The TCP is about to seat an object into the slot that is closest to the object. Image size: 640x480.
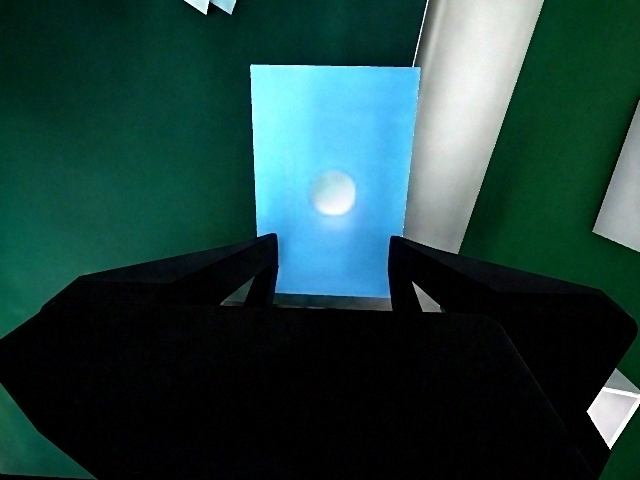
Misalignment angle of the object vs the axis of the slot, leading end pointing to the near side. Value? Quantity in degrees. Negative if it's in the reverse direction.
1

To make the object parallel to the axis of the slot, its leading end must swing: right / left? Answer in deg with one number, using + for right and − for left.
1

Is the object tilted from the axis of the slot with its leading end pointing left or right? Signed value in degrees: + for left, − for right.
1

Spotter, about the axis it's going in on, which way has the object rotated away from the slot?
Counterclockwise

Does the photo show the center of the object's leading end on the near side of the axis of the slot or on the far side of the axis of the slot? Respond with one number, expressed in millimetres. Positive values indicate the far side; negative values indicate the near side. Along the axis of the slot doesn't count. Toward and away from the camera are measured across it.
-5.1

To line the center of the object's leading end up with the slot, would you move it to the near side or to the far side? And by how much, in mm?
Far side, 5.1 mm

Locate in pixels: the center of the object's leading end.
(327, 294)

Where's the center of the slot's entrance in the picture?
(286, 307)

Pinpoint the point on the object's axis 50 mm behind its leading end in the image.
(331, 174)

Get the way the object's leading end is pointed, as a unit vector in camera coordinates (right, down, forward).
[-0.02, 0.95, 0.31]

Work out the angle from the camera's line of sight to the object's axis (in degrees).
62°

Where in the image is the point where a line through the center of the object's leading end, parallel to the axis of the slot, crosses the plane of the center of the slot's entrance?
(326, 312)

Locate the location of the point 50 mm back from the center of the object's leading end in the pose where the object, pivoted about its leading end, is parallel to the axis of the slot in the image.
(329, 174)
